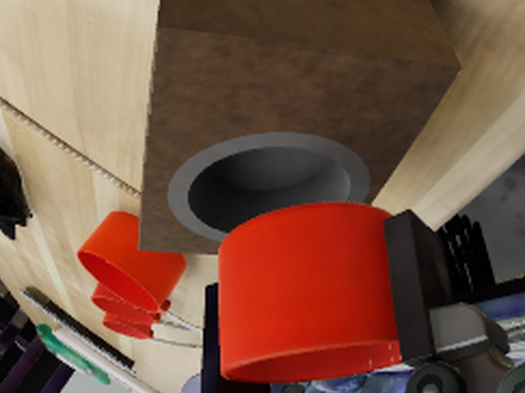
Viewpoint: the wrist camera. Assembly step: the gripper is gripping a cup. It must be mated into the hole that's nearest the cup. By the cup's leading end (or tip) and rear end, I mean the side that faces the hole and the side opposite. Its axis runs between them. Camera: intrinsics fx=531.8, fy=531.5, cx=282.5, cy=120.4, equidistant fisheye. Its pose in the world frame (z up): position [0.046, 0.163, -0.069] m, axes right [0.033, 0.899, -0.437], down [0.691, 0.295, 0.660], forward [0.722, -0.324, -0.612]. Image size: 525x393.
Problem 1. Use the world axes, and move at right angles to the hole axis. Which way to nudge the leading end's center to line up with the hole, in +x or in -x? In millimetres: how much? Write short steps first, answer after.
Move right ≈ -10.5 mm, along [-0.04, 0.85, -0.52]
Move away from the camera ≈ 17.9 mm, along [1.00, 0.01, -0.07]
x: -10.5 × -0.04 + 17.9 × 1.0 = 18.3 mm
Answer: +x, 18.3 mm

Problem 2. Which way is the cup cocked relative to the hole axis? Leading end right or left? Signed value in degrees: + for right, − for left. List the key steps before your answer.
Leading end at (310, 240)
30 mm back along its center line: (325, 346)
If it were straight, that would be at (325, 344)
The difference has a component of 0.1 px right
At about 4.01 px/mm, that's 0.1 / 4.01 = 0.0 mm
Its rear end leans asin(0.0 / 30) = 0° that way
Answer: 0

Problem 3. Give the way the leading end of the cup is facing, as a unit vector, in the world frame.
[-0.14, -0.52, -0.84]

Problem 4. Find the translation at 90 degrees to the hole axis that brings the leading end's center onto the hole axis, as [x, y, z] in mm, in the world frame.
[18.3, -8.8, 4.2]

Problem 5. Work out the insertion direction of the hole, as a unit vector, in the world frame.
[-0.06, -0.52, -0.85]

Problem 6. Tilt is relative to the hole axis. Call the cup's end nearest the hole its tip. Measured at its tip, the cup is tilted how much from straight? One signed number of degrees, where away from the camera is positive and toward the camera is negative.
-5°

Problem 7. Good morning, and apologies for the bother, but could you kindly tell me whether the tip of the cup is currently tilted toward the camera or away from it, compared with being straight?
Toward

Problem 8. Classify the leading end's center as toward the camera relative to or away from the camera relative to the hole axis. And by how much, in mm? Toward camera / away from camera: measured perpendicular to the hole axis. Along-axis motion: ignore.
toward, 17.9 mm
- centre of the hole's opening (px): (269, 197)
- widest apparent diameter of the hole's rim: 162 px
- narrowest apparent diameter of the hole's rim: 89 px
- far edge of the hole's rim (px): (276, 236)
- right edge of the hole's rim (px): (351, 187)
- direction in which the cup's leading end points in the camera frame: [-0.10, -0.81, 0.58]
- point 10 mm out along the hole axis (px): (272, 224)
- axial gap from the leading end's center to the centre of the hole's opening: 26.6 mm
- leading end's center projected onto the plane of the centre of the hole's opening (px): (299, 162)
